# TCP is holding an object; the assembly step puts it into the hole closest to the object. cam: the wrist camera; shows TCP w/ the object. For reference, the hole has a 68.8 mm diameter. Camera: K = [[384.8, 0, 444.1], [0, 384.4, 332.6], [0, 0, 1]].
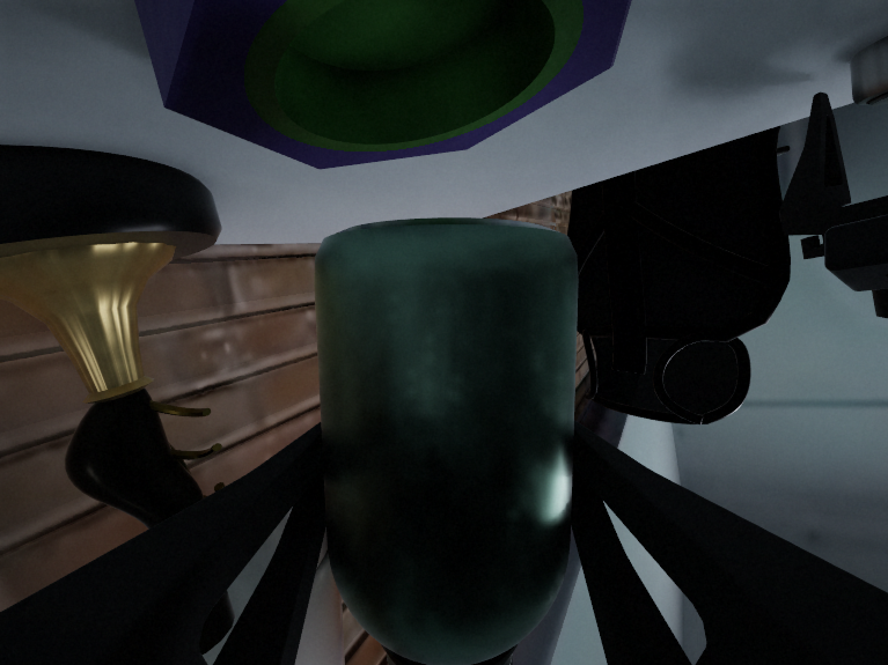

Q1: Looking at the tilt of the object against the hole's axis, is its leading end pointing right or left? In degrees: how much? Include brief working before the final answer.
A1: Leading end at (445, 235)
50 mm back along its center line: (447, 421)
If it were straight, that would be at (482, 417)
The difference has a component of 35.6 px left
At about 3.64 px/mm, that's 35.6 / 3.64 = 9.8 mm
Its back end leans asin(9.8 / 50) = 11° that way, so its leading end points right
Answer: 11° right
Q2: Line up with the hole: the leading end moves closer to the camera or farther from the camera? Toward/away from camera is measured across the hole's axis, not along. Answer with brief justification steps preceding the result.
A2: Leading end at (445, 235), hole at (417, 86)
Gap along the axis ≈ 38.5 mm
Pushed straight in, it lands at (413, 80)
Its miss has a component of 6.5 px closer to the camera
Scale that way ≈ 2.11 px/mm
Offset = 6.5 / 2.11 = 3.1 mm
Answer: Farther
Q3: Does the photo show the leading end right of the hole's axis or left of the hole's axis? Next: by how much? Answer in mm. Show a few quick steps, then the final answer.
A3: Leading end at (445, 235), hole at (417, 86)
Gap along the axis ≈ 38.5 mm
Pushed straight in, it lands at (413, 80)
Its miss has a component of 2.5 px left
Scale that way ≈ 3.97 px/mm
Offset = 2.5 / 3.97 = 0.6 mm
Answer: 0.6 mm left
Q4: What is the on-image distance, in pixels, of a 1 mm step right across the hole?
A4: 3.9
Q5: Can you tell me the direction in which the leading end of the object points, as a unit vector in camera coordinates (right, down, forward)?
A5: [-0.01, -0.99, -0.12]
